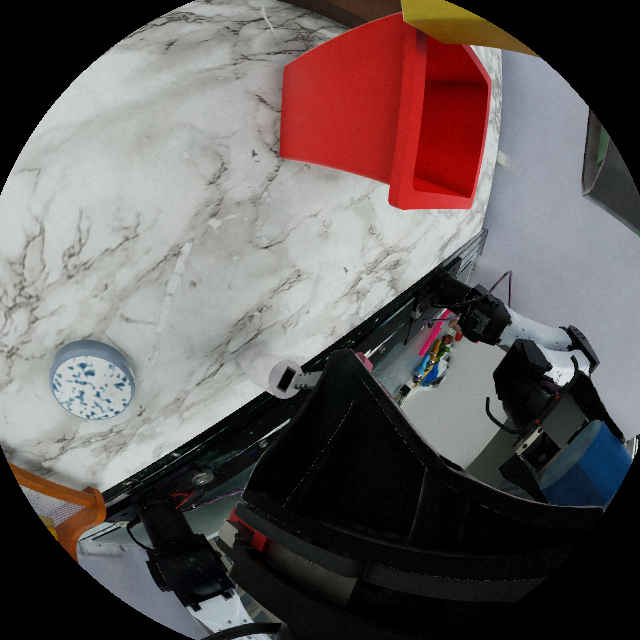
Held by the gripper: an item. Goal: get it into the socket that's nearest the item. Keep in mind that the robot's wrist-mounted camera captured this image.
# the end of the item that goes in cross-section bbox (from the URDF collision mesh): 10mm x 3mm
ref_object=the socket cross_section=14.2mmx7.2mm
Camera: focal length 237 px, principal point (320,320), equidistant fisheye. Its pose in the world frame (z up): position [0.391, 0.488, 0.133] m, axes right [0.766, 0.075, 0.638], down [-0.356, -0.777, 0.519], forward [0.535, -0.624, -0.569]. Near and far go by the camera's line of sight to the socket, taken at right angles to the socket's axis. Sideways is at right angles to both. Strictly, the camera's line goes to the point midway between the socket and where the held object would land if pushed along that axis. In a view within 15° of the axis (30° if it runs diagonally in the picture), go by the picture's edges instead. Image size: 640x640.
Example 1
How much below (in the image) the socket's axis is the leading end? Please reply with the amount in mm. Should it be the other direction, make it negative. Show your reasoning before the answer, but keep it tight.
Leading end at (294,381), socket at (286,379)
Gap along the axis ≈ 14.2 mm
Pushed straight in, it lands at (283,377)
Its miss has a component of 0.6 px toward the top of the picture
Scale that way ≈ 1.47 px/mm
Offset = 0.6 / 1.47 = 0.4 mm
Answer: -0.4
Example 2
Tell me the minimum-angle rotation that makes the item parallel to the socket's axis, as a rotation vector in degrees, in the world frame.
[7, -14, 9]
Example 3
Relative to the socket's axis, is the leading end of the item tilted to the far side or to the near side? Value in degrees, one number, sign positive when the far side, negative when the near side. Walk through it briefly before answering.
Leading end at (294,381)
10 mm back along its center line: (305,380)
If it were straight, that would be at (302,385)
The difference has a component of 1.4 px to the far side
At about 1.38 px/mm, that's 1.4 / 1.38 = 1.0 mm
Its rear end leans asin(1.0 / 10) = 6° that way, so its leading end points to the near side
Answer: -6
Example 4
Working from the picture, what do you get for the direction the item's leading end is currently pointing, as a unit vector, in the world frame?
[-0.33, -0.62, -0.71]
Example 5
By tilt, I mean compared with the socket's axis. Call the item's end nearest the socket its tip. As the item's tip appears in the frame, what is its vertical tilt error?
Tip tilted down
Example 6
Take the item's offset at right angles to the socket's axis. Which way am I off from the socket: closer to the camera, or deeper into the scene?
Closer to the camera.
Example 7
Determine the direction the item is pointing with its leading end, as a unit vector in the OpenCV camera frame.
[-0.75, 0.23, 0.62]
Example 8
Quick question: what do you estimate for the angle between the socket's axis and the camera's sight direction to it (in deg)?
32
